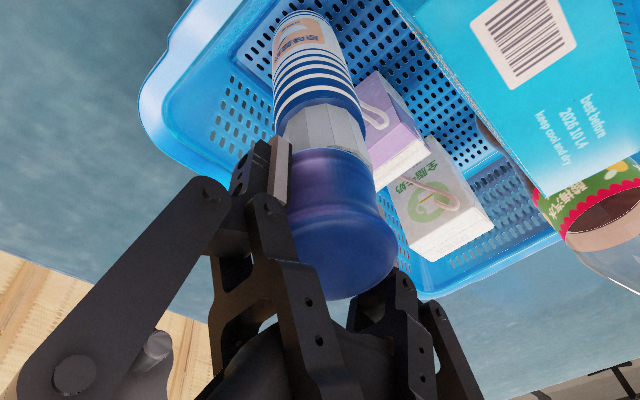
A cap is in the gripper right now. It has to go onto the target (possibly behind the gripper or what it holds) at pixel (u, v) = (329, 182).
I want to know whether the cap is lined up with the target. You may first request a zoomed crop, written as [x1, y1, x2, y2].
[190, 40, 450, 300]
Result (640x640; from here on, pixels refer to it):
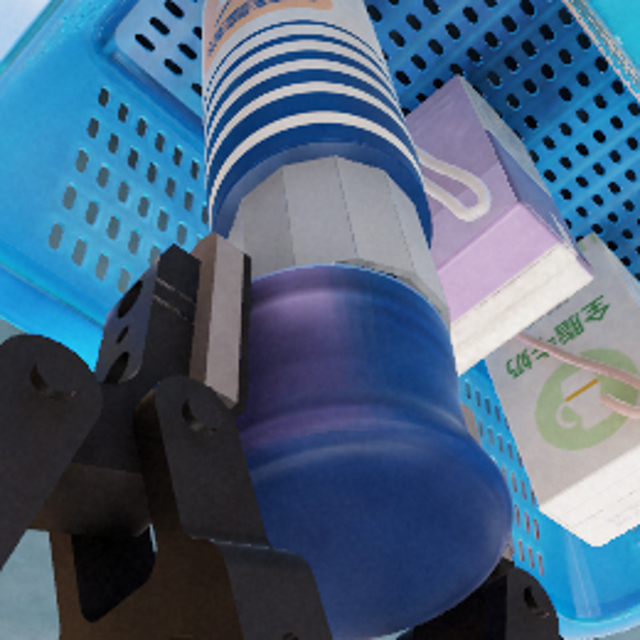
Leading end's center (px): (318, 377)
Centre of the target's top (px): (343, 351)
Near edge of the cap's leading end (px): (298, 266)
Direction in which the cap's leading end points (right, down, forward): [-0.09, -0.68, 0.73]
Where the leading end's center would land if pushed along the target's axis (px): (312, 341)
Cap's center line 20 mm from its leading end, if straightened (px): (331, 464)
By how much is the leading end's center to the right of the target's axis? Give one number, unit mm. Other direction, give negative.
-5.1
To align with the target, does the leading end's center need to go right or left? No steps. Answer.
Right
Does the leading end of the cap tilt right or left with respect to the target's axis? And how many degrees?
Right, 1 degree
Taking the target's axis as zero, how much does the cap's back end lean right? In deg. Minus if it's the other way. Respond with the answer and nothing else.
-1
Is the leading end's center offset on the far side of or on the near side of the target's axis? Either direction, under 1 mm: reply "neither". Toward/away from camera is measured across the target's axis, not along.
Near side
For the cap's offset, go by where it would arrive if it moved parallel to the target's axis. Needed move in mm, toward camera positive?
-3.6 mm
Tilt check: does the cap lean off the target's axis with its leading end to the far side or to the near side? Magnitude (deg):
Far side, 1 degree
